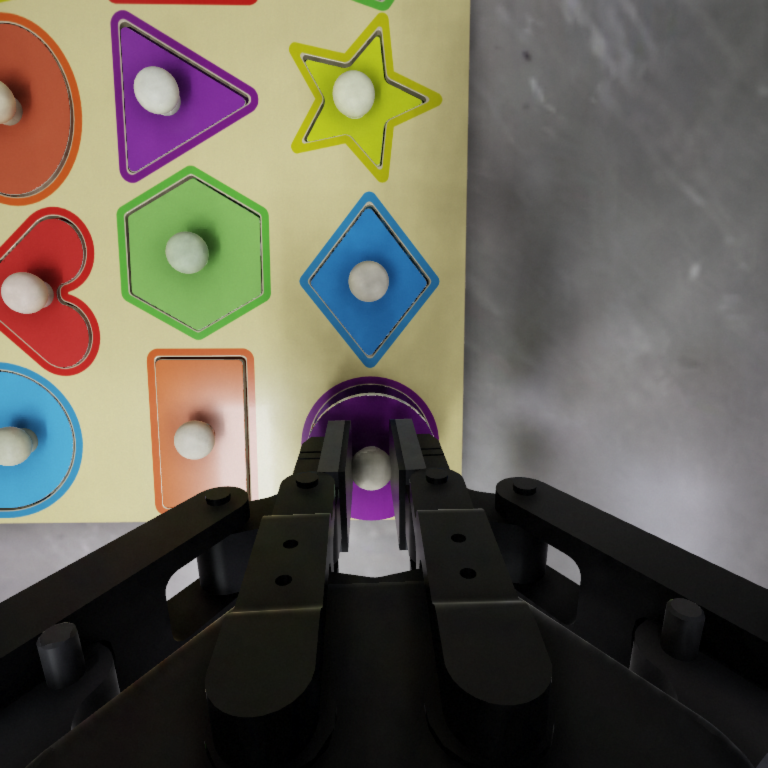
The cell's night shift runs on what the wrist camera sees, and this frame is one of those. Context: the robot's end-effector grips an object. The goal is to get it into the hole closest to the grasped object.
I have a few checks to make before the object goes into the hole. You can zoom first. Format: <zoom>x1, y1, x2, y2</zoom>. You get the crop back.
<zoom>260, 290, 530, 560</zoom>
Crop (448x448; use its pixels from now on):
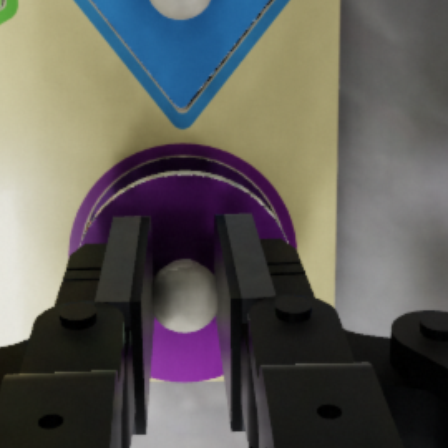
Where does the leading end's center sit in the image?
(184, 275)
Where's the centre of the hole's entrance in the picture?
(183, 257)
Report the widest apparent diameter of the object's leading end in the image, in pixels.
217 px
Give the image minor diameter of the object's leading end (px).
204 px
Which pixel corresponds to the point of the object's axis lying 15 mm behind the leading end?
(184, 305)
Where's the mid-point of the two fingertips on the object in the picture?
(184, 280)
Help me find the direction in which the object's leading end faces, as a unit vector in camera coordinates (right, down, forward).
[-0.02, -0.22, 0.98]
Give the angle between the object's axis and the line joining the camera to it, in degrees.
20.4°
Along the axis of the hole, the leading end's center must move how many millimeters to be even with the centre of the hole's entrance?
Hard to tell from nearly end-on: probably 12 to 32 mm. A look from the side would help.
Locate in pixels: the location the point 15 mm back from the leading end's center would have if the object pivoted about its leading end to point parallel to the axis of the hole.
(184, 297)
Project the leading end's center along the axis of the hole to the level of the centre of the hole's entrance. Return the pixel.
(184, 255)
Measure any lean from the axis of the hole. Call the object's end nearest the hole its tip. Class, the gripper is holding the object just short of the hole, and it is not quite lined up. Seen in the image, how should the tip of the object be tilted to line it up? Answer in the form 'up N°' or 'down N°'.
down 5.3°
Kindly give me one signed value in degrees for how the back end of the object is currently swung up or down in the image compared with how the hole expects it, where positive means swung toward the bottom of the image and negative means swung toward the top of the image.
+5.3°
